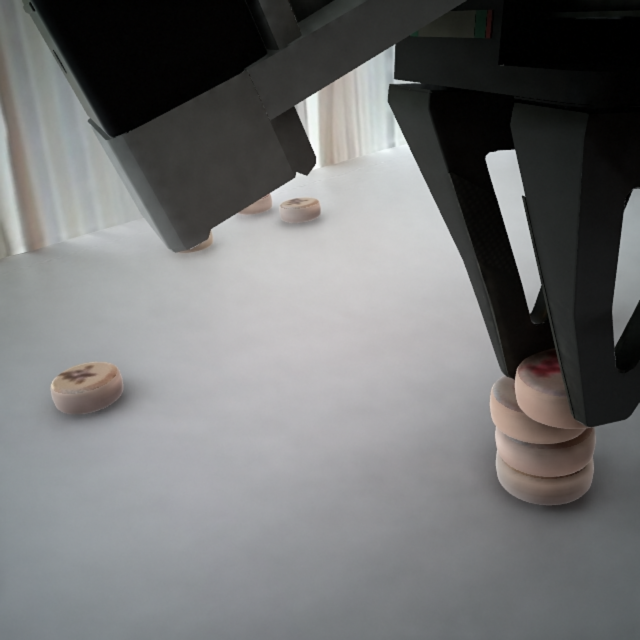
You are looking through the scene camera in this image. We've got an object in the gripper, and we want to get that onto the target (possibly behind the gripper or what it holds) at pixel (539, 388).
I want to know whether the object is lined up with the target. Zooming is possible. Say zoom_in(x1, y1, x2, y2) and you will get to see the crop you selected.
zoom_in(360, 260, 640, 540)
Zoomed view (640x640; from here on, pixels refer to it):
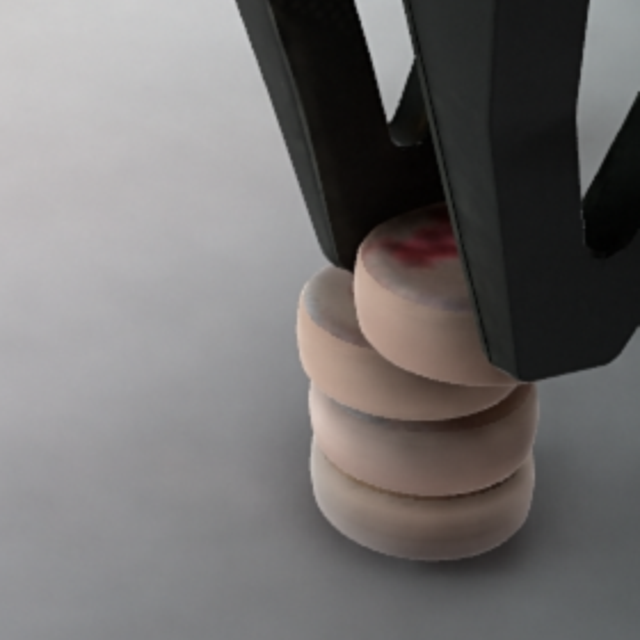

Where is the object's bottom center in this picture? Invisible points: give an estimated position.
(479, 327)

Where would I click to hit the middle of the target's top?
(411, 293)

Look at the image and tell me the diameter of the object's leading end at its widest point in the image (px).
247

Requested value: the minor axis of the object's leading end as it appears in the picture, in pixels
124

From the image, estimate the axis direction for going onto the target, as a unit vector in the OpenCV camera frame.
[0.11, 0.90, 0.41]

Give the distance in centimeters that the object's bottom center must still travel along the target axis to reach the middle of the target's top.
0.26 cm

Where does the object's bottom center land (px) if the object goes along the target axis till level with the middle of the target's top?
(478, 347)

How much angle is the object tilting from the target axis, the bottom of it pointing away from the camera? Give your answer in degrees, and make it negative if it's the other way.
1

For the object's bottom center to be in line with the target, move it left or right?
Left

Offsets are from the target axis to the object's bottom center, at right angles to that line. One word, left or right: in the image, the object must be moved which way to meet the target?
left

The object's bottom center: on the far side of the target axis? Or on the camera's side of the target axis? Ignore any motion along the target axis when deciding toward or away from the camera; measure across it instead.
Camera's side

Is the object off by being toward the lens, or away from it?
Toward the lens, 11.2 mm.

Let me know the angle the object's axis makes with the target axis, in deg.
1
